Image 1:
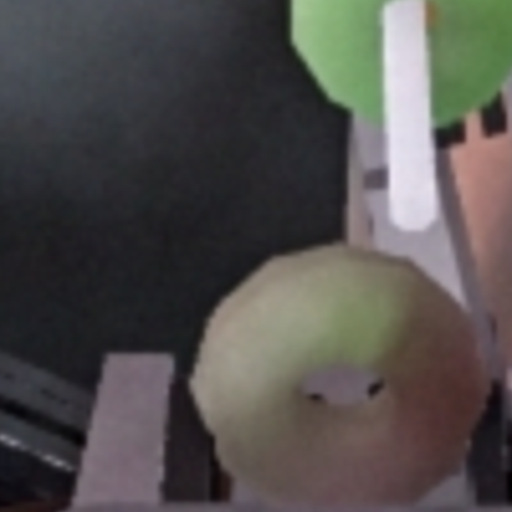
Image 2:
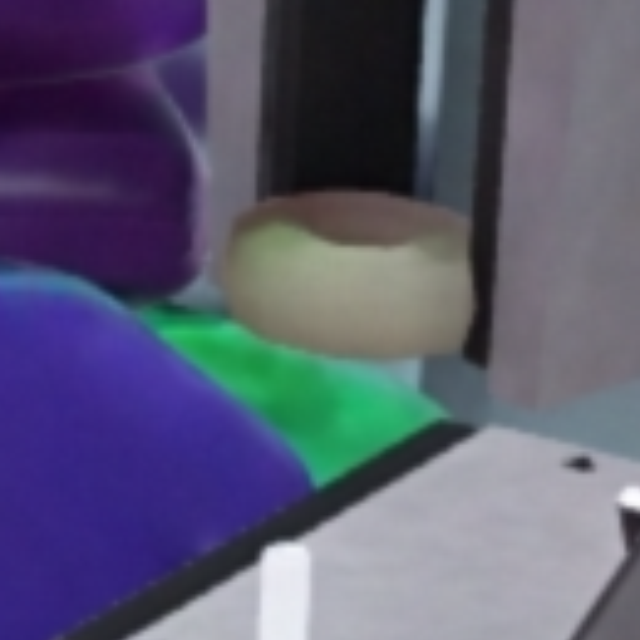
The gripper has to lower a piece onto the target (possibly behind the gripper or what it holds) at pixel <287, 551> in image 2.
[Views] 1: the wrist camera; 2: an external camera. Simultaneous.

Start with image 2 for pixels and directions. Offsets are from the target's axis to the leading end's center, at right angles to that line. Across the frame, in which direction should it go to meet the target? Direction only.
left
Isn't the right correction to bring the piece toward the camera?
No
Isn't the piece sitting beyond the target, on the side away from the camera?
No
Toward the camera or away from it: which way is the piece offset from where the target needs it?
Toward
